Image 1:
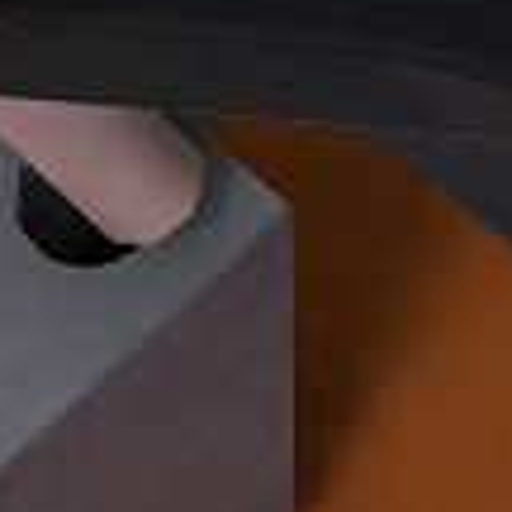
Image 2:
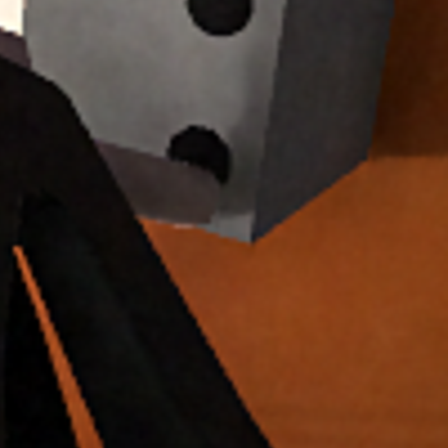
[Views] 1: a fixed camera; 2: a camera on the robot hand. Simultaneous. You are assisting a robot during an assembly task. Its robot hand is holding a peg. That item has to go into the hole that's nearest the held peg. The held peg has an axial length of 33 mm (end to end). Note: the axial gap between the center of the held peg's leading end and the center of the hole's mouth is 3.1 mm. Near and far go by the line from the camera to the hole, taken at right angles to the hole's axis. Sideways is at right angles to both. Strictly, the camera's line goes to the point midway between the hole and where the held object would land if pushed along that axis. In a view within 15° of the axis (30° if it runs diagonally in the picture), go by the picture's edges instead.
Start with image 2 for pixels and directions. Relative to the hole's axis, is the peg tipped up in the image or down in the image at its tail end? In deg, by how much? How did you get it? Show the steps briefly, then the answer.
Leading end at (195, 197)
10 mm back along its center line: (132, 182)
If it were straight, that would be at (151, 224)
The difference has a component of 45.9 px up in the image
At about 10.55 px/mm, that's 45.9 / 10.55 = 4.4 mm
Its tail end leans asin(4.4 / 10) = 26° that way, so its leading end points down in the image
=> up, 26 degrees
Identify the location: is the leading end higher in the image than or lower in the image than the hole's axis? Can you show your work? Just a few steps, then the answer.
Leading end at (195, 197), hole at (198, 160)
Gap along the axis ≈ 3.1 mm
Pushed straight in, it lands at (208, 190)
Its miss has a component of 31.0 px down in the image
Scale that way ≈ 9.74 px/mm
Offset = 31.0 / 9.74 = 3.2 mm
=> lower
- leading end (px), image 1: (148, 186)
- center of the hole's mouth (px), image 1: (87, 199)
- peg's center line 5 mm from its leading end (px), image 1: (101, 140)
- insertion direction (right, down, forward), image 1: [0.06, 0.37, 0.93]
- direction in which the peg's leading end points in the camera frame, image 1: [0.48, 0.35, 0.80]
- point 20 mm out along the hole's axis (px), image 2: (106, 210)
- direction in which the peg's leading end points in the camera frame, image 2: [0.70, 0.21, 0.68]
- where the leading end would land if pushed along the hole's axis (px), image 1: (150, 216)
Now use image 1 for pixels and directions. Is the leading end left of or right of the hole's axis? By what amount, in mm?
right, 3.1 mm
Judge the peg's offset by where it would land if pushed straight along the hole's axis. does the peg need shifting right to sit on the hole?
no
